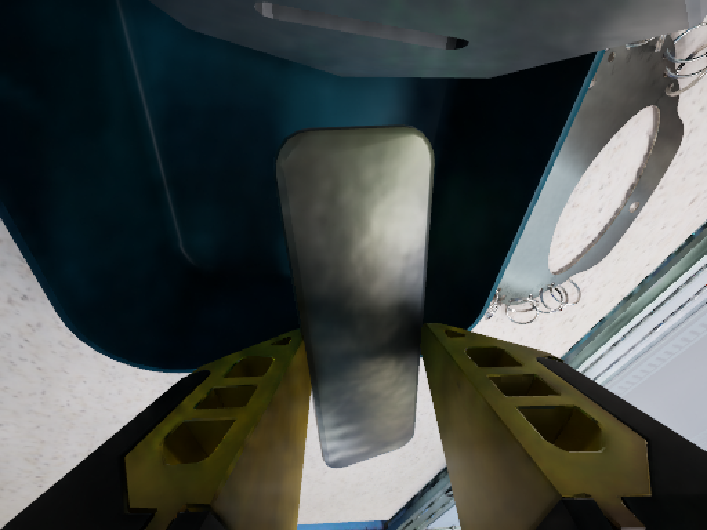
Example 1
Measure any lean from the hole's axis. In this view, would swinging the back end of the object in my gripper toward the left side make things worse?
No
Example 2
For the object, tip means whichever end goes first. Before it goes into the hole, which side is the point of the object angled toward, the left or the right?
It's angled toward the left.
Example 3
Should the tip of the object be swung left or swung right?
It should be swung right.
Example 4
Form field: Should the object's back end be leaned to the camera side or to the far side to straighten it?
The back end should be leaned 4° to the far side.
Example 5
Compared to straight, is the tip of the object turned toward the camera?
No
